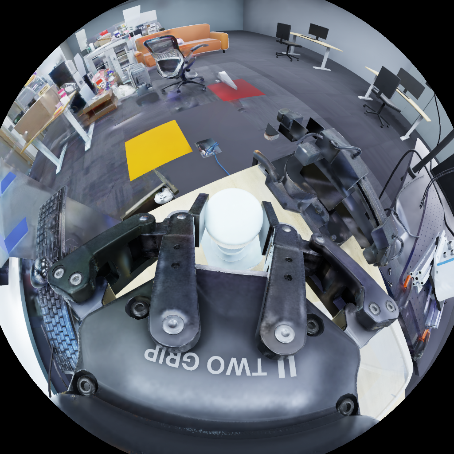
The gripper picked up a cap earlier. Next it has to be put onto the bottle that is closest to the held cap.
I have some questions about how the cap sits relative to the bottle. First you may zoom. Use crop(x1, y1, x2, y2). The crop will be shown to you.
crop(190, 170, 290, 270)
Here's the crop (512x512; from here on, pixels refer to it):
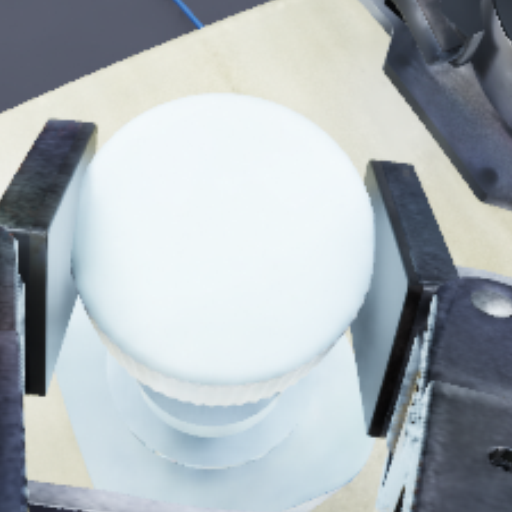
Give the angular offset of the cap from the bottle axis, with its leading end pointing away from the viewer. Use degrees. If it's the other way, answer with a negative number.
6
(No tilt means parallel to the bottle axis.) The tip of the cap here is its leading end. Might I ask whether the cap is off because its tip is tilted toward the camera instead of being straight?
No
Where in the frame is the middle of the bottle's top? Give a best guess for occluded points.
(212, 344)
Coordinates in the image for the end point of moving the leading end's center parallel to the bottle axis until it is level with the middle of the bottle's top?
(216, 312)
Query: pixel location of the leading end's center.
(218, 271)
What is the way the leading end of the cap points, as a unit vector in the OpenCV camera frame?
[0.00, 0.23, 0.97]
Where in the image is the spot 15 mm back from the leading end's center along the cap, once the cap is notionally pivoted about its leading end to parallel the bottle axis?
(220, 231)
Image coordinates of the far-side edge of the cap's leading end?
(223, 145)
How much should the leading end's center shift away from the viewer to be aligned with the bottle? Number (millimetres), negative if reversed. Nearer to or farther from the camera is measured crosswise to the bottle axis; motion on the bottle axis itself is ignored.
-5.8
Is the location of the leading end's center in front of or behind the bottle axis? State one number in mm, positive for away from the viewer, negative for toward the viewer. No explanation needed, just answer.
5.8
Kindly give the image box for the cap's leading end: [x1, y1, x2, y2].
[82, 145, 352, 406]
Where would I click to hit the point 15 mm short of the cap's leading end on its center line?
(221, 242)
